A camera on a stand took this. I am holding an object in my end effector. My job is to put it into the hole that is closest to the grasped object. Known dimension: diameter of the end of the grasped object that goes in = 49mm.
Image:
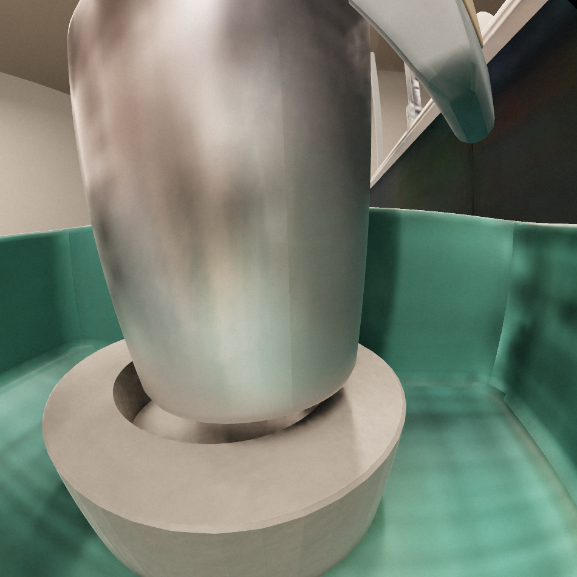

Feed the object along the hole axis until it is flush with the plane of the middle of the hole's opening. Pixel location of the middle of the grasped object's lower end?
[250, 390]
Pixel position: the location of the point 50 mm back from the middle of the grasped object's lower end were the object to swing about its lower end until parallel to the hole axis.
[243, 130]
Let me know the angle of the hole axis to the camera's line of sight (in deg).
63 degrees
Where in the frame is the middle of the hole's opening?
[219, 372]
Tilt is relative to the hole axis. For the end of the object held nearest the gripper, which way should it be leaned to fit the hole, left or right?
right
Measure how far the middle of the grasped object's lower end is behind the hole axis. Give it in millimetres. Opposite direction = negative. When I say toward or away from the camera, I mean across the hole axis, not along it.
-9.8
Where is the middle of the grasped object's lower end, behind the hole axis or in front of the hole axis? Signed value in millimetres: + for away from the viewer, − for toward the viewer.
-9.8
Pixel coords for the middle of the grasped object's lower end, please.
[249, 373]
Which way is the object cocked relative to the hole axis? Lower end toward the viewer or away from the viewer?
toward
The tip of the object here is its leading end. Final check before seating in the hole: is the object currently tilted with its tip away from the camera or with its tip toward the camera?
It is tilted with its tip 6° toward the camera.
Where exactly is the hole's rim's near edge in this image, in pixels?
[218, 443]
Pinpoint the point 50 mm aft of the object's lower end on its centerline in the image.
[224, 140]
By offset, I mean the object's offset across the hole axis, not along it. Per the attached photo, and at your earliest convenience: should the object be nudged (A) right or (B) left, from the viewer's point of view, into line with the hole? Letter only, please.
B
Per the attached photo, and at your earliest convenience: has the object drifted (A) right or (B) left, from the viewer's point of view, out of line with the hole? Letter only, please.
A
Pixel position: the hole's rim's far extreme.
[220, 335]
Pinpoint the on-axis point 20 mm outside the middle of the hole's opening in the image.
[213, 294]
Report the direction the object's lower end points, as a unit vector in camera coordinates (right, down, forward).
[0.10, 0.98, 0.15]
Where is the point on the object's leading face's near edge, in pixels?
[260, 427]
